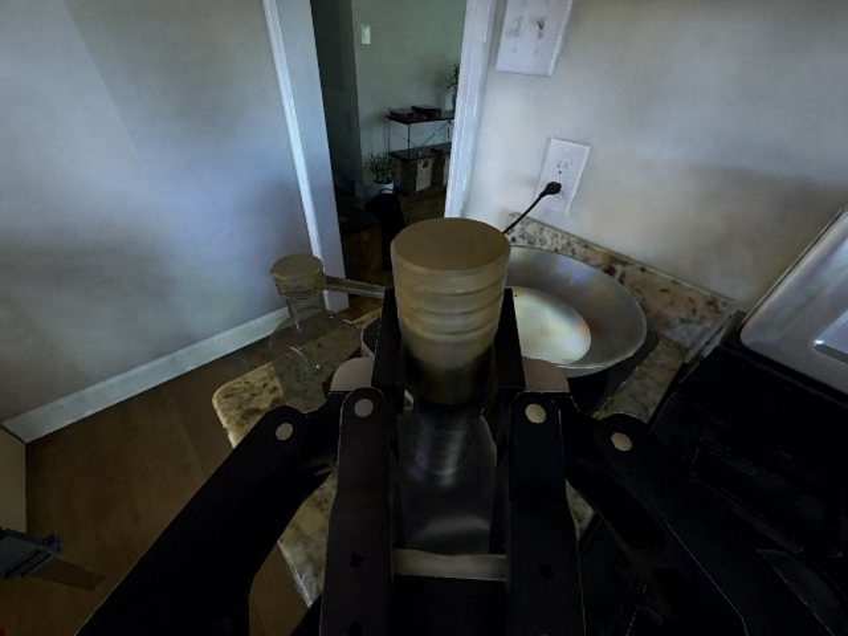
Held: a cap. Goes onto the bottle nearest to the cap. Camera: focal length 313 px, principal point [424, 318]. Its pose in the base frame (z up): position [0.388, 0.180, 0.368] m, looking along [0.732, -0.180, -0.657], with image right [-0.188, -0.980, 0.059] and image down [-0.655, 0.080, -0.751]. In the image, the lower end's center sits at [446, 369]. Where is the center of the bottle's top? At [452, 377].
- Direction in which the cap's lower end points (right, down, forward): [0.03, 0.76, 0.65]
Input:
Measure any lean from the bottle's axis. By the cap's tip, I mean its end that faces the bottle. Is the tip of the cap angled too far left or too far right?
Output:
Too far right
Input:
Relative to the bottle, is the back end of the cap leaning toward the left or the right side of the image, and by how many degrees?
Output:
Toward the left side, 5 degrees
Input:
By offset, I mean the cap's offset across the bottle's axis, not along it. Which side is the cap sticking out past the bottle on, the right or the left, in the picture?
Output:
left
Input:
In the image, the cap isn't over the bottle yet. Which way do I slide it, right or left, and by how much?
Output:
Right, 2.5 mm
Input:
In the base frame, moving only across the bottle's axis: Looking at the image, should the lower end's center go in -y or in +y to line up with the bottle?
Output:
-y
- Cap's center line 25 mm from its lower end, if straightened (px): [455, 317]
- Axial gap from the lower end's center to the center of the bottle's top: 7.5 mm
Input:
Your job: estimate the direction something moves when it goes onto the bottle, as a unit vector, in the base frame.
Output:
[0.00, 0.00, -1.00]
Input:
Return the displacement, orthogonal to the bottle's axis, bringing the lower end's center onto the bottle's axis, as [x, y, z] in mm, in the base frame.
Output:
[1.7, -3.4, 0.0]
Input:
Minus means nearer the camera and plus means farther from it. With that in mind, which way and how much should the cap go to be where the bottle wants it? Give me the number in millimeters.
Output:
+2.8 mm
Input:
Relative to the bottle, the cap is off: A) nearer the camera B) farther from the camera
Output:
A
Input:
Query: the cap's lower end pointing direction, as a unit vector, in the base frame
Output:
[-0.02, -0.09, -1.00]
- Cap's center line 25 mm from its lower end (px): [448, 317]
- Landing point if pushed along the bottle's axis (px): [444, 381]
